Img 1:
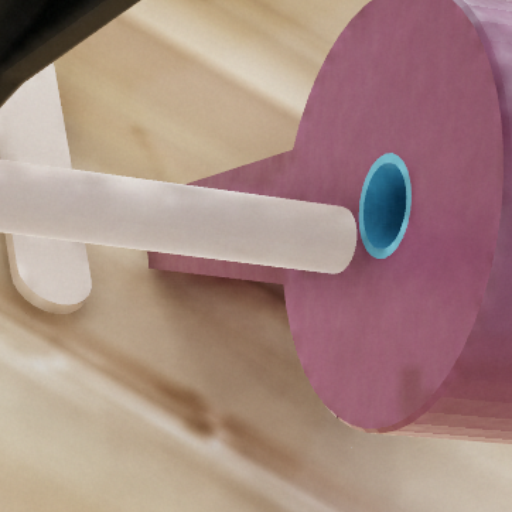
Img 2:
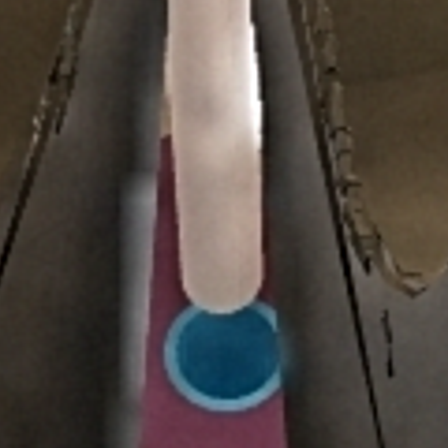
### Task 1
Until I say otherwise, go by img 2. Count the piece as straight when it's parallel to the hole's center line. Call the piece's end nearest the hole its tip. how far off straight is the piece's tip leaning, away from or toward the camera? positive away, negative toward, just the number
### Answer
+2°
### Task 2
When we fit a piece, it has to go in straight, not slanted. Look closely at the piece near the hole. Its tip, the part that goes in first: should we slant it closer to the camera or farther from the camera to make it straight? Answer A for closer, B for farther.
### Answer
A
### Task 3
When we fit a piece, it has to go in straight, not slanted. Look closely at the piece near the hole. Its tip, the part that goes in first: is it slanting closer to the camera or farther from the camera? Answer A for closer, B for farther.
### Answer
B
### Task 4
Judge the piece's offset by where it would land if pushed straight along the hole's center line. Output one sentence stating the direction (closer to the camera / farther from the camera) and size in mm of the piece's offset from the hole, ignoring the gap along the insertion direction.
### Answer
The piece is 5.1 mm farther from the camera.
